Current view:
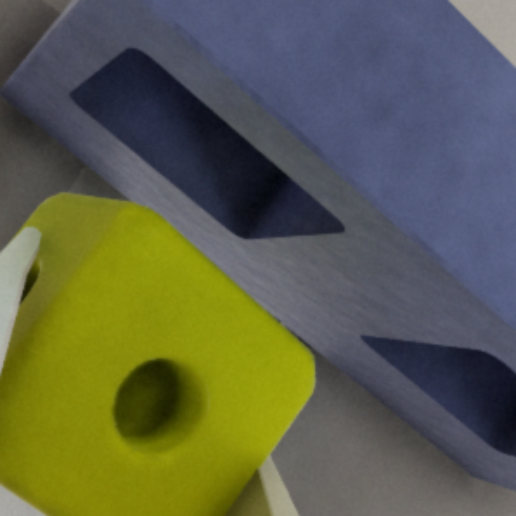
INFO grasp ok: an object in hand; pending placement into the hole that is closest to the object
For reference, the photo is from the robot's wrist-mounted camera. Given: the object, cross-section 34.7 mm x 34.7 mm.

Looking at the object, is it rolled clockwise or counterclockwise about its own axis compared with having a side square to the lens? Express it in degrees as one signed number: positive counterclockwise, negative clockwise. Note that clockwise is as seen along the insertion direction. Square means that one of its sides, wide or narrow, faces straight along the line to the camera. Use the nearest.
-24.4

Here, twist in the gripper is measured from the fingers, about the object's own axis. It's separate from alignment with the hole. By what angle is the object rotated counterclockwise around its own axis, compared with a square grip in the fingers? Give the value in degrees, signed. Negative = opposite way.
-8.1

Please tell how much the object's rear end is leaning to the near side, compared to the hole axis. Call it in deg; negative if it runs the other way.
-1.5

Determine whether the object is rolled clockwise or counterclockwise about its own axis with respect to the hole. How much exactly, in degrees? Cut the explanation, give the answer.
8.6 deg clockwise

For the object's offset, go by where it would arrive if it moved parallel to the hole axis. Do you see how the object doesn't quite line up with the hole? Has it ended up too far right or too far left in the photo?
It's ended up too far right.
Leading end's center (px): (185, 270)
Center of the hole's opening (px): (196, 157)
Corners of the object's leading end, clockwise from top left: (53, 184), (146, 195), (336, 368), (213, 322)
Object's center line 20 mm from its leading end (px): (95, 390)
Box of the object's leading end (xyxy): [53, 184, 336, 368]
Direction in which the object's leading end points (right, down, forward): [0.59, -0.78, 0.19]
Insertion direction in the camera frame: [0.56, -0.80, 0.22]
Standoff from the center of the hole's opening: 13.9 mm
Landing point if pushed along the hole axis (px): (242, 189)
